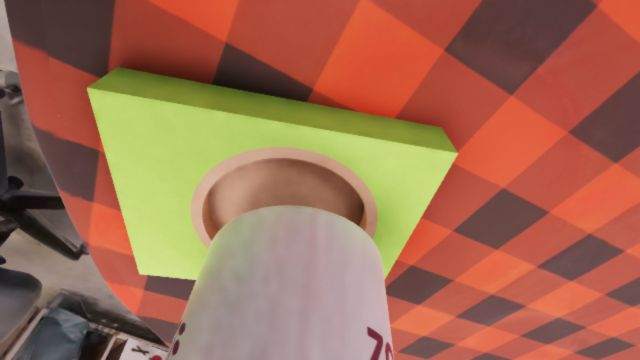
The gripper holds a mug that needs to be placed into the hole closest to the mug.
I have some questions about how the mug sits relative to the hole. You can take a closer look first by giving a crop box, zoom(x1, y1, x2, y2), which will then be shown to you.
zoom(130, 40, 450, 360)
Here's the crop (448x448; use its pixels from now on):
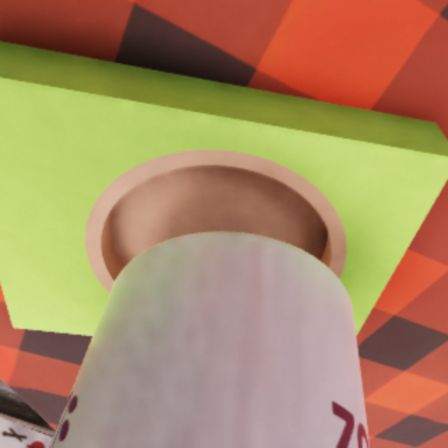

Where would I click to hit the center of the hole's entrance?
(217, 260)

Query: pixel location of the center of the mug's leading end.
(232, 313)

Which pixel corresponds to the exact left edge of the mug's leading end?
(113, 301)

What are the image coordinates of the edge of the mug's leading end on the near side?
(241, 229)

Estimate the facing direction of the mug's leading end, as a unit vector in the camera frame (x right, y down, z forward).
[0.04, -0.64, 0.77]

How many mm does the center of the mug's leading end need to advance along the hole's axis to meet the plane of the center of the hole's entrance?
18 mm

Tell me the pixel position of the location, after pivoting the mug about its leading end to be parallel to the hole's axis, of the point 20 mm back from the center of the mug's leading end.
(229, 367)

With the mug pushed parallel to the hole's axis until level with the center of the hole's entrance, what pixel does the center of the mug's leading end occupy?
(235, 273)

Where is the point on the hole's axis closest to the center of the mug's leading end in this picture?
(213, 300)

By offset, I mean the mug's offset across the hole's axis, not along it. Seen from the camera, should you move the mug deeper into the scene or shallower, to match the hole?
Shallower

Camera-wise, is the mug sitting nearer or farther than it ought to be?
farther

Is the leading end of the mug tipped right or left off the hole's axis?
Right

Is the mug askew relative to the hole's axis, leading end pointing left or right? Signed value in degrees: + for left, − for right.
-2
